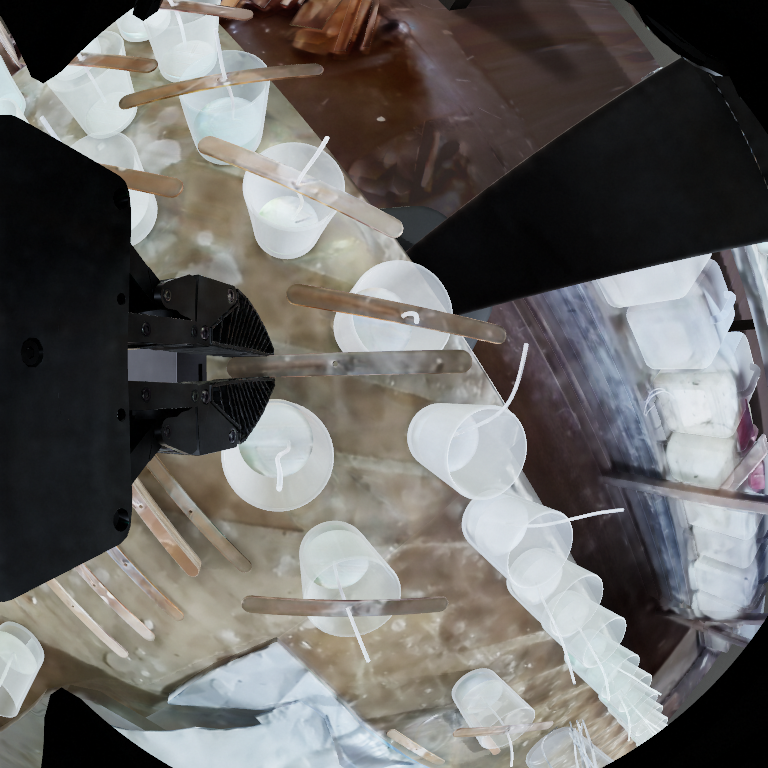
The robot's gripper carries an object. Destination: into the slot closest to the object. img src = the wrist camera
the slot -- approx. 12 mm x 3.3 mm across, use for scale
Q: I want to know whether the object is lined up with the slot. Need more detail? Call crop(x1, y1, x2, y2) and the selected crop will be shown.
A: crop(180, 320, 310, 450)
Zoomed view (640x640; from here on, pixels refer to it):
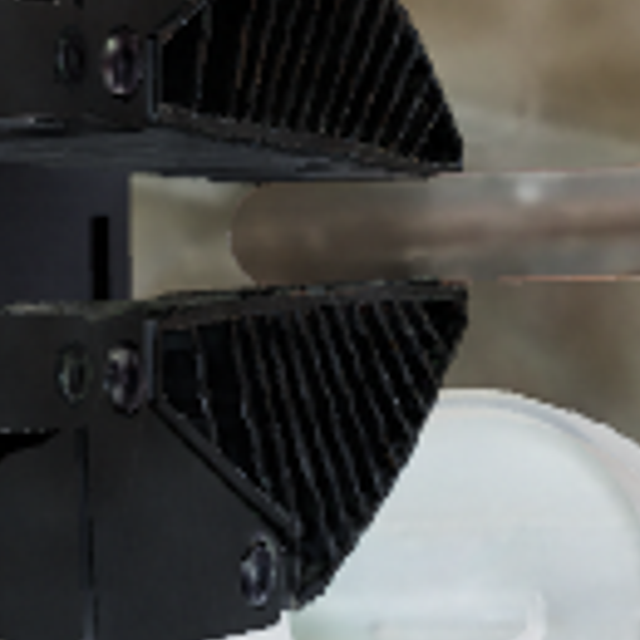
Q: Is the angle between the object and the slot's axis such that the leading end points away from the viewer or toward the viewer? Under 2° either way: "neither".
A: toward
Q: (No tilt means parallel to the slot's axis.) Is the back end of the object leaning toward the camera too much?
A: No
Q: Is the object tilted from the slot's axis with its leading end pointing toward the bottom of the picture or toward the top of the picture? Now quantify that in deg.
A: down, 1°
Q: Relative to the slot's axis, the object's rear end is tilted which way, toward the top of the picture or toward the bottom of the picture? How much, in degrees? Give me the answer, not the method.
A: up, 1°
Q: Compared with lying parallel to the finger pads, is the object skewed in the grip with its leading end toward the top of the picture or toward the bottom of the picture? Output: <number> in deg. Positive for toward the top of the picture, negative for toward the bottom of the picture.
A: 0
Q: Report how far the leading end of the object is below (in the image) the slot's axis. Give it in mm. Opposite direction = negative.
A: -3
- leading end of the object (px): (231, 236)
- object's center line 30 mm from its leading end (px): (500, 226)
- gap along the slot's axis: 17 mm
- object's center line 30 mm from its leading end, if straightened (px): (484, 230)
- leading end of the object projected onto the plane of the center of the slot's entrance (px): (109, 239)
